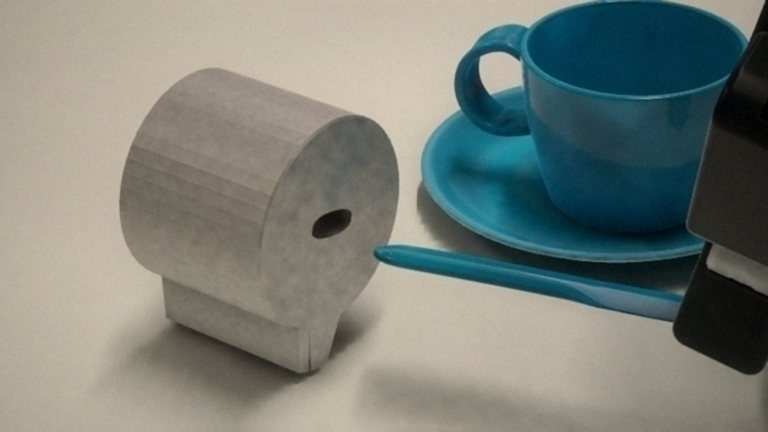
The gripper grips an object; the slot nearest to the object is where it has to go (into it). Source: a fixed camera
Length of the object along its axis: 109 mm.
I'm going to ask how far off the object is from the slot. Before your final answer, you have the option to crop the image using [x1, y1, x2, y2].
[260, 100, 530, 370]
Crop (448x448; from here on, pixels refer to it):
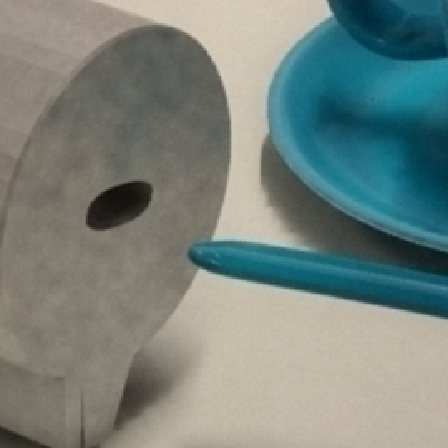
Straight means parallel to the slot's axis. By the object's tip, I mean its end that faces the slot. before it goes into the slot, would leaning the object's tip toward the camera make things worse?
yes
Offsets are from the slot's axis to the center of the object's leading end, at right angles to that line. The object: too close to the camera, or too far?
Too far
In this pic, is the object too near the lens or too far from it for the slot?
Too far
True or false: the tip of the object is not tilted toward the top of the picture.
True
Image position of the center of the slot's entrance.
(119, 205)
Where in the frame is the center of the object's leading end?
(192, 250)
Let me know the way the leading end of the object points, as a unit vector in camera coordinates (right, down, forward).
[-0.90, -0.16, 0.39]
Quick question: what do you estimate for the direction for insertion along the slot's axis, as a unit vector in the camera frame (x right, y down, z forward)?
[-0.79, -0.29, 0.54]
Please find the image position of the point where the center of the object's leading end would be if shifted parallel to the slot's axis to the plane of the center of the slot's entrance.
(124, 225)
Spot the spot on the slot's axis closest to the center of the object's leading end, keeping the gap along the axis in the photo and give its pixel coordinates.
(188, 230)
